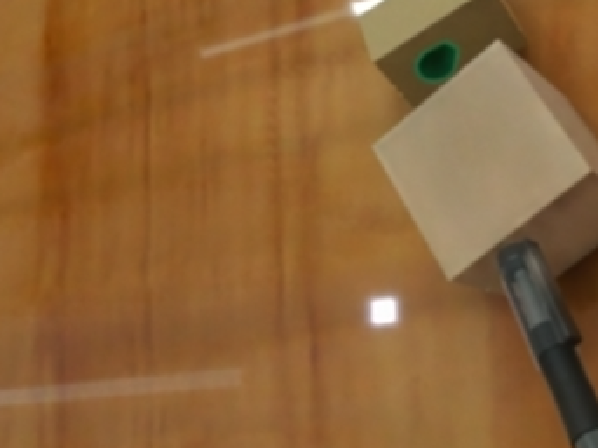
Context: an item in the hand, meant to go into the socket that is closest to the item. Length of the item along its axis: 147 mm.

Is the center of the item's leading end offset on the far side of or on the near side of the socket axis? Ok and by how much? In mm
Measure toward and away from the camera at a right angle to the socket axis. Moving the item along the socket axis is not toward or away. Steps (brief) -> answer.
Leading end at [515, 251], socket at [438, 62]
Gap along the axis ≈ 101.6 mm
Pushed straight in, it lands at [438, 62]
Its miss has a component of 0.9 px to the far side
Scale that way ≈ 2.08 px/mm
Offset = 0.9 / 2.08 = 0.4 mm
So: 0.4 mm to the far side
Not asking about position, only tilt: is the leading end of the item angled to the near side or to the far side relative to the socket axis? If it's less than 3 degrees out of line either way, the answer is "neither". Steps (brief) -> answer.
If it were straight, the item would be seen about 51° from end-on
It's seen about 49° from end-on
Its rear end leans 51 - 49 = 2° to the near side, so its leading end points to the far side
So: neither
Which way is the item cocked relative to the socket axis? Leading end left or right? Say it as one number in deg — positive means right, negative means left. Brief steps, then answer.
Leading end at [515, 251]
50 mm back along its center line: [573, 384]
If it were straight, that would be at [570, 389]
The difference has a component of 4.4 px right
At about 3.82 px/mm, that's 4.4 / 3.82 = 1.2 mm
Its rear end leans asin(1.2 / 50) = 1° that way, so its leading end points left
So: -1
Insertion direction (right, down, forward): [-0.29, -0.67, 0.69]
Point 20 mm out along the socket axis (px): [450, 92]
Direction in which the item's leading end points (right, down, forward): [-0.30, -0.63, 0.72]
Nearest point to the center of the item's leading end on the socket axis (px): [514, 251]
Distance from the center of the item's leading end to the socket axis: 0.4 mm
